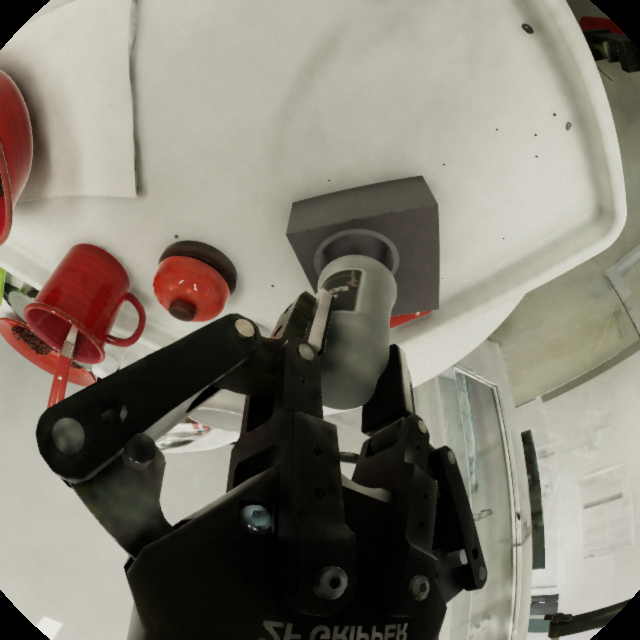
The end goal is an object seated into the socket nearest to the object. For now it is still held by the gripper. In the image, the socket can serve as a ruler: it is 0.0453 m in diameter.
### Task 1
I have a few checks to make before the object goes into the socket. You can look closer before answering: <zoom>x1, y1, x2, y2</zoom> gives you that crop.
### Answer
<zoom>250, 160, 520, 430</zoom>
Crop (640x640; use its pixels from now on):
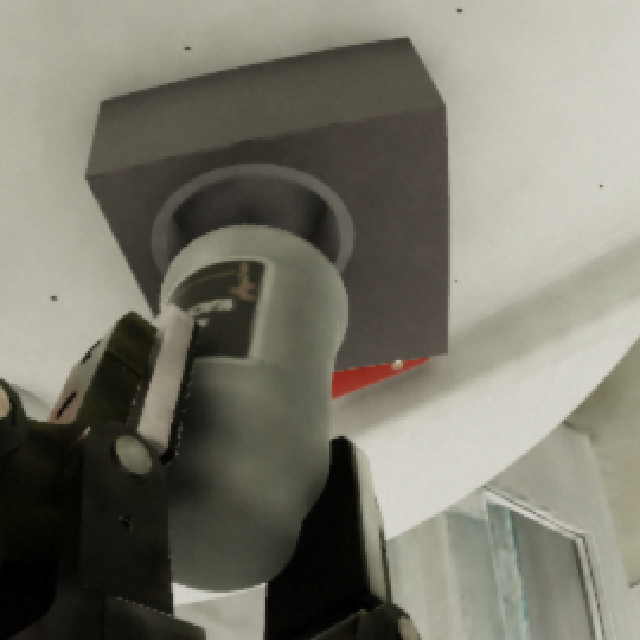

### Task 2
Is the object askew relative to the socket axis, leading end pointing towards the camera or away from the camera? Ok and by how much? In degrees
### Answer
away, 15°

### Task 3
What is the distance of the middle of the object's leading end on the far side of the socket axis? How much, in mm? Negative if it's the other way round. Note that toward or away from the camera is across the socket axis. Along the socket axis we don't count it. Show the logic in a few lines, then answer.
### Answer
Leading end at (254, 306), socket at (253, 245)
Gap along the axis ≈ 20.6 mm
Pushed straight in, it lands at (250, 247)
Its miss has a component of 1.1 px away from the camera
Scale that way ≈ 2.86 px/mm
Offset = 1.1 / 2.86 = 0.4 mm
=> 0.4

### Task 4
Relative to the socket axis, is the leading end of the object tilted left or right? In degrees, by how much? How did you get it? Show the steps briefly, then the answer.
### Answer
Leading end at (254, 306)
50 mm back along its center line: (223, 459)
If it were straight, that would be at (264, 500)
The difference has a component of 37.2 px left
At about 5.38 px/mm, that's 37.2 / 5.38 = 6.9 mm
Its rear end leans asin(6.9 / 50) = 8° that way, so its leading end points right
=> right, 8°

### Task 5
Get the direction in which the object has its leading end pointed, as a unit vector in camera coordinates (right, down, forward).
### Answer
[0.21, -0.63, 0.75]

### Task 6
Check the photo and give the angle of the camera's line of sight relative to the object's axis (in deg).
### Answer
34°

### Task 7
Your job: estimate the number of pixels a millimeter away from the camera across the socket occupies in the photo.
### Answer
2.9
